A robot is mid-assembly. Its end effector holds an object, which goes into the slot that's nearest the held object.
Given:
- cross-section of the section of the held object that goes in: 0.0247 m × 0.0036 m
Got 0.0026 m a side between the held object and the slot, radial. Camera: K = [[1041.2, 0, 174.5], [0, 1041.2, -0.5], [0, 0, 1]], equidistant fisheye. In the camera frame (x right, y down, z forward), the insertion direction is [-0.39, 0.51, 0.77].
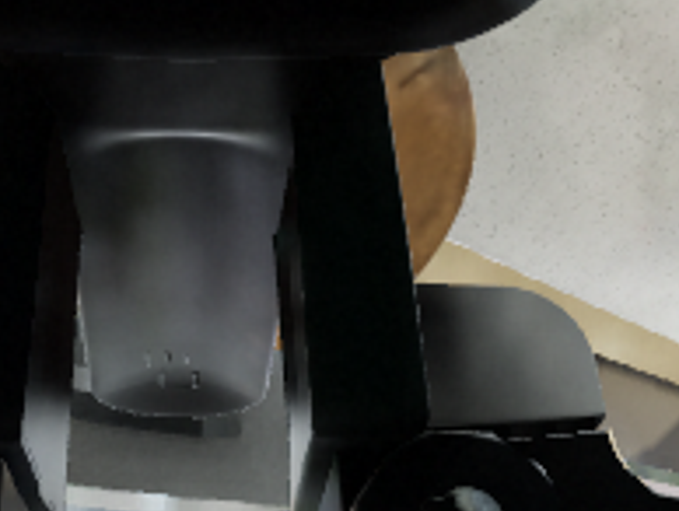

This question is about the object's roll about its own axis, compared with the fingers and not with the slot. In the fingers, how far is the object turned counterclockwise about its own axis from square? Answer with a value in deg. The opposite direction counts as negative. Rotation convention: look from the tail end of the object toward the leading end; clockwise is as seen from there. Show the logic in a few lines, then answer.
Across its leading end, its midline runs from (137, 405) to (217, 407)
Square in the fingers, that would run from (137, 406) to (217, 406)
So it's rolled about 1° clockwise
=> -1
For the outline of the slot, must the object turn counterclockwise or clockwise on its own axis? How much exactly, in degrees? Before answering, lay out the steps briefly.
Across its leading end, its midline runs from (137, 405) to (217, 407)
Matched to the slot, that would run from (137, 405) to (217, 408)
So it's rolled about 1° counterclockwise
=> 1 deg clockwise
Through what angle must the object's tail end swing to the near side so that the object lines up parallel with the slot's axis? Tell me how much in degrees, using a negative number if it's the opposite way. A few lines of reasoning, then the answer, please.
Leading end at (177, 406)
50 mm back along its center line: (182, 296)
If it were straight, that would be at (357, 323)
The difference has a component of 126.1 px to the near side
At about 7.78 px/mm, that's 126.1 / 7.78 = 16.2 mm
Its tail end leans asin(16.2 / 50) = 19° that way, so its leading end points to the far side
=> -19
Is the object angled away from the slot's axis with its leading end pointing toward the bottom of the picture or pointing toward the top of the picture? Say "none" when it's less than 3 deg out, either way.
Down
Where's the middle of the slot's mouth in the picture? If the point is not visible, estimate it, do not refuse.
(157, 405)
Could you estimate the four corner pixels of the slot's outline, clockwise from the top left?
(69, 364), (243, 390), (241, 442), (64, 419)
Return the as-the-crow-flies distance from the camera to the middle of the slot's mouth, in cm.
16.7 cm
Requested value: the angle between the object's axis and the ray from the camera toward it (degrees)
14
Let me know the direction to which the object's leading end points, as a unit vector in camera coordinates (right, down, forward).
[-0.01, 0.59, 0.81]
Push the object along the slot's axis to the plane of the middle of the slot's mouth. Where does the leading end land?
(160, 414)
